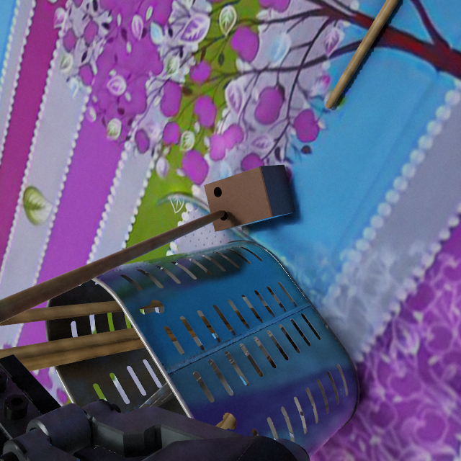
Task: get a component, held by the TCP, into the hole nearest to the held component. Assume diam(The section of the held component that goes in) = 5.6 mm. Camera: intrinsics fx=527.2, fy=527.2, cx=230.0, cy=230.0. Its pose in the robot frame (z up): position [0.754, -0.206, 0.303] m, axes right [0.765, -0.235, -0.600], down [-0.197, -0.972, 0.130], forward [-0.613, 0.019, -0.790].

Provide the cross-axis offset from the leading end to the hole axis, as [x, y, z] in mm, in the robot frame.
[-2.6, -1.6, 0.0]

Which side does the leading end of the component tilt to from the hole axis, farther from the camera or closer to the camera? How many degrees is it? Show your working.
Leading end at (222, 213)
50 mm back along its center line: (185, 229)
If it were straight, that would be at (169, 221)
The difference has a component of 12.5 px closer to the camera
At about 1.27 px/mm, that's 12.5 / 1.27 = 9.8 mm
Its rear end leans asin(9.8 / 50) = 11° that way, so its leading end points farther from the camera
Final answer: 11° farther

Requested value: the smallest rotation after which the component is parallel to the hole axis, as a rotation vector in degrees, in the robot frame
[-8, -11, 0]

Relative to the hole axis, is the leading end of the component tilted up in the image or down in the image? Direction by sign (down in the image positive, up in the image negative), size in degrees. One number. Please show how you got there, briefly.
Leading end at (222, 213)
50 mm back along its center line: (185, 229)
If it were straight, that would be at (169, 221)
The difference has a component of 10.0 px down in the image
At about 1.74 px/mm, that's 10.0 / 1.74 = 5.7 mm
Its rear end leans asin(5.7 / 50) = 7° that way, so its leading end points up in the image
Final answer: -7

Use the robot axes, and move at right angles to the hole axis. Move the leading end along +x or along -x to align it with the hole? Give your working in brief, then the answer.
Move down in the image ≈ 1.8 mm, along [-0.08, -1.00, 0.00]
Move farther from the camera ≈ 2.4 mm, along [-1.00, 0.08, 0.00]
x: 1.8 × -0.08 + 2.4 × -1.0 = -2.5 mm
Final answer: -x

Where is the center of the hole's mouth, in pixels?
(223, 215)

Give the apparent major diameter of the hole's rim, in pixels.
10

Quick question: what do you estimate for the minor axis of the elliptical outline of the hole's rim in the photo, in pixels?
8

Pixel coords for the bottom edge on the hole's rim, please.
(224, 220)

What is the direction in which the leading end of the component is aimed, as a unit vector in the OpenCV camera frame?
[0.41, -0.22, 0.89]

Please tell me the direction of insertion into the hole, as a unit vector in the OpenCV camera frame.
[0.60, -0.13, 0.79]

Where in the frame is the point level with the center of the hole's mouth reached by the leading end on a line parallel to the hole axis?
(225, 212)
